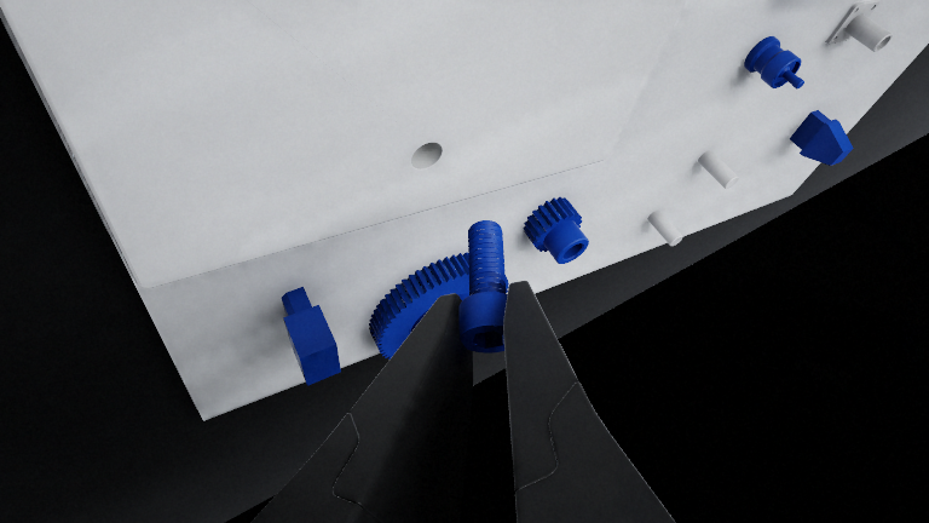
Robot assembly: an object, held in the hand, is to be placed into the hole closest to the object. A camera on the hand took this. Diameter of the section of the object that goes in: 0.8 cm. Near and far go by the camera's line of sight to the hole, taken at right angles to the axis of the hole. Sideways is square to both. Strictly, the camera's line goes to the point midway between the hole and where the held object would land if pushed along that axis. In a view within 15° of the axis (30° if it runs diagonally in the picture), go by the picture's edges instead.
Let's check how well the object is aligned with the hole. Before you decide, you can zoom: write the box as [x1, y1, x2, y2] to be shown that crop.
[300, 20, 620, 340]
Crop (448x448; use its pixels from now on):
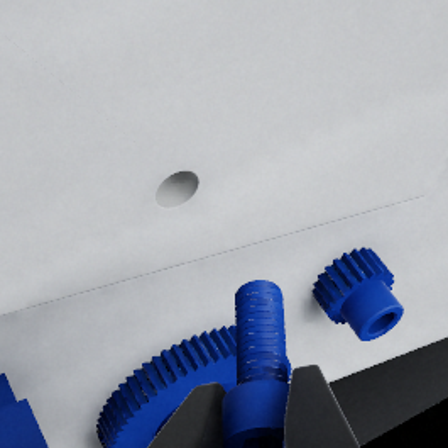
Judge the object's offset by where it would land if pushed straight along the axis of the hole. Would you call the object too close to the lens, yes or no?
Yes
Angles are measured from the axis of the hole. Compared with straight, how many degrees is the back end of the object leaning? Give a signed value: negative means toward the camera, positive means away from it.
-13°
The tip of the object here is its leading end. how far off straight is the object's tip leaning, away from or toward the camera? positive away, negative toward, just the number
+13°
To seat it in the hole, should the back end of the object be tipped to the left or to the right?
right
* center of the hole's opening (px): (177, 190)
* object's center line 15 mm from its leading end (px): (262, 371)
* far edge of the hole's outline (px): (185, 202)
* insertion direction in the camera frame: [-0.47, -0.75, 0.47]
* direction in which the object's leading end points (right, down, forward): [-0.01, -0.82, 0.58]
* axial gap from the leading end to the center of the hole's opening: 32 mm
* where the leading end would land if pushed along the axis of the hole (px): (175, 172)
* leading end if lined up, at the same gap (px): (258, 311)
